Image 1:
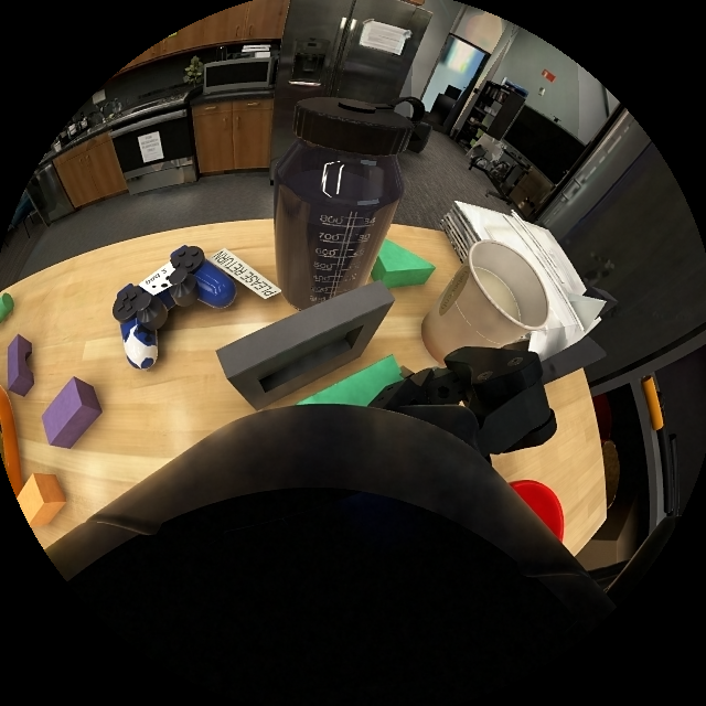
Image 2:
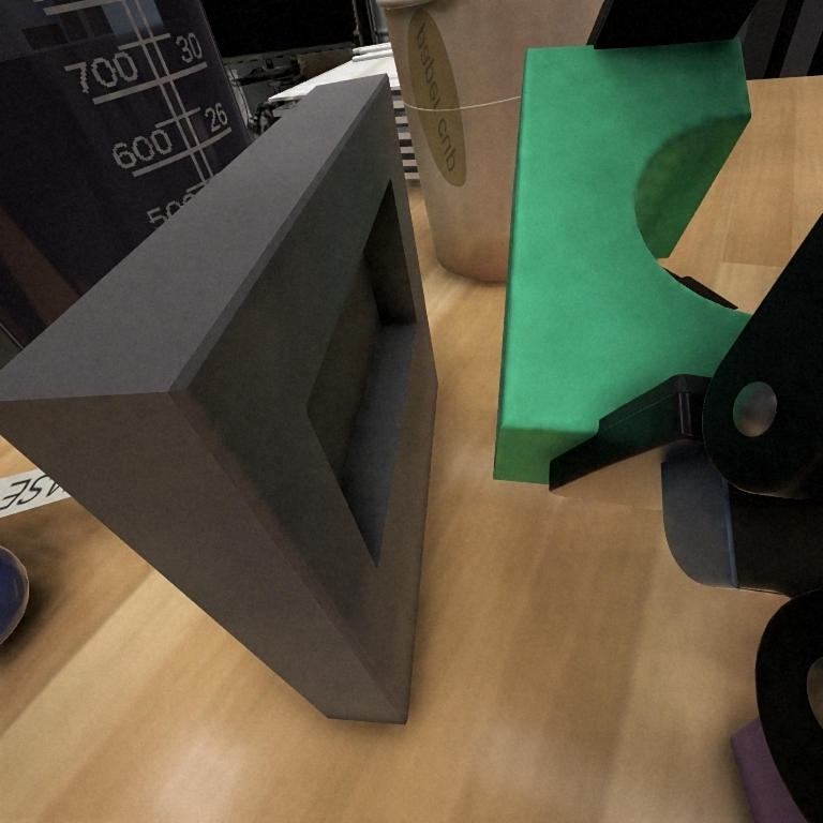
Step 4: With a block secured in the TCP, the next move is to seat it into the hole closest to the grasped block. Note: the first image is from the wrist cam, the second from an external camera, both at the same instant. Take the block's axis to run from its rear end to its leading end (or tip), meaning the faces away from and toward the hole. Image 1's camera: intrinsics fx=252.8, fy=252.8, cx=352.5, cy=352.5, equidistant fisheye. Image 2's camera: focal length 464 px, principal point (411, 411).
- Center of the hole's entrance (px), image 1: (311, 360)
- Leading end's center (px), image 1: (341, 383)
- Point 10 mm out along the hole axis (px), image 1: (318, 372)
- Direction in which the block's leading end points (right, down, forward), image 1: [-0.45, -0.88, 0.17]
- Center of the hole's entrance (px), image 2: (385, 347)
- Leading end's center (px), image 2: (508, 275)
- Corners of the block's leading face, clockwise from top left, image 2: (525, 45), (500, 425), (492, 480), (512, 198)
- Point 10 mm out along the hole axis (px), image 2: (432, 343)
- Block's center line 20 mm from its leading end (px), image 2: (617, 278)
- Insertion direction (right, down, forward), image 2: [-0.98, 0.04, 0.18]
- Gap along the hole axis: 25.7 mm
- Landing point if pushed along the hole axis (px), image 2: (379, 287)
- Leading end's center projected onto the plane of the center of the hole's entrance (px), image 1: (321, 350)
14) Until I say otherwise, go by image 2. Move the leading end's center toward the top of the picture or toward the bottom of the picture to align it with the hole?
Down
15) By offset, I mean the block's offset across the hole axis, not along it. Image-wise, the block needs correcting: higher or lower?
Lower
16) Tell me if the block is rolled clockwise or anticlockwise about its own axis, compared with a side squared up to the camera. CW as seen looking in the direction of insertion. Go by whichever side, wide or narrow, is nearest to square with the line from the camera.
Clockwise
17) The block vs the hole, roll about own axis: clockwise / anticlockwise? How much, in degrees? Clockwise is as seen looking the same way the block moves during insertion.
Anticlockwise, 25 degrees
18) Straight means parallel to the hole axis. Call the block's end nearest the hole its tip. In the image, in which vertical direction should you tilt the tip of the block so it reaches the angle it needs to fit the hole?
Down
